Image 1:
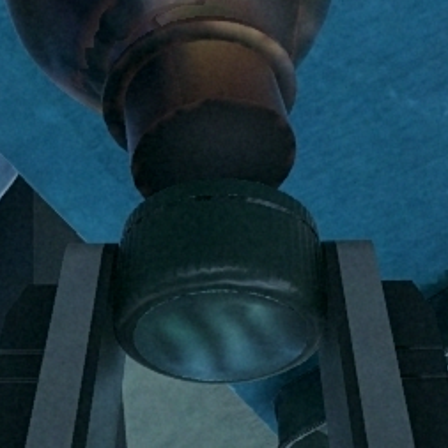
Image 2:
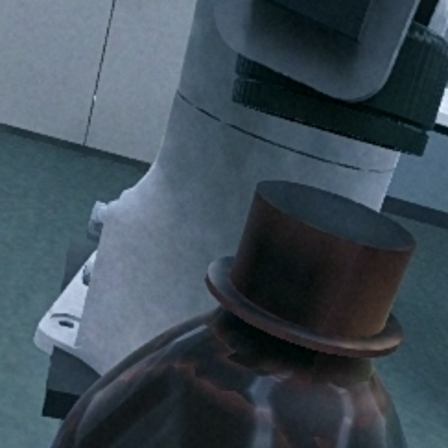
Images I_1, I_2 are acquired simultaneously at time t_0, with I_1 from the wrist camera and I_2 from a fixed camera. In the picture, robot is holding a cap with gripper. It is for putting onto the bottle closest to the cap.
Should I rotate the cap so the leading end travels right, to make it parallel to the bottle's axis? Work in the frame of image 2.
No
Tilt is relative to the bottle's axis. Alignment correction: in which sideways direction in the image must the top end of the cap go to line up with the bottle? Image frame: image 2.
Right
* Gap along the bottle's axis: 10.4 mm
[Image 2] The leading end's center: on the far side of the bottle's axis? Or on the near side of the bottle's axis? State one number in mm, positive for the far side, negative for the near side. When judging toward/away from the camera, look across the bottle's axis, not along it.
1.5
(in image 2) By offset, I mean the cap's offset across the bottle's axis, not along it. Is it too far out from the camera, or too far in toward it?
Too far out from the camera, 1.5 mm.
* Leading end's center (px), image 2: [327, 130]
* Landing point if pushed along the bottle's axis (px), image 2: [304, 198]
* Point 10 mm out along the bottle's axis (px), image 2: [360, 147]
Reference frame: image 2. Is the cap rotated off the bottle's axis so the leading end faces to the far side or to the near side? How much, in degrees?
Near side, 10°
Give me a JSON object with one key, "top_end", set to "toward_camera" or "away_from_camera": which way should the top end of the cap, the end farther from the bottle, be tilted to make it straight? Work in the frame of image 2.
{"top_end": "toward_camera"}
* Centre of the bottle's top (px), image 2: [337, 213]
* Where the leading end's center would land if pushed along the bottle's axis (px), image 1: [209, 187]
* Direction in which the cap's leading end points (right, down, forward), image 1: [-0.01, -0.67, 0.74]
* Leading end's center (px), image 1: [220, 238]
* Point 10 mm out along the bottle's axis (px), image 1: [226, 210]
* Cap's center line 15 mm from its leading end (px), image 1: [220, 333]
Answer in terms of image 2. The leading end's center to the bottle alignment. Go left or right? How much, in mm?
Right, 5.3 mm
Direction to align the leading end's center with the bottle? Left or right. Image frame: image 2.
Right
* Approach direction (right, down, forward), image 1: [-0.17, -0.58, 0.80]
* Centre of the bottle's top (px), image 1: [214, 161]
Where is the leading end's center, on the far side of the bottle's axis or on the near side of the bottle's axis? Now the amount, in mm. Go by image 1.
Far side, 5.3 mm
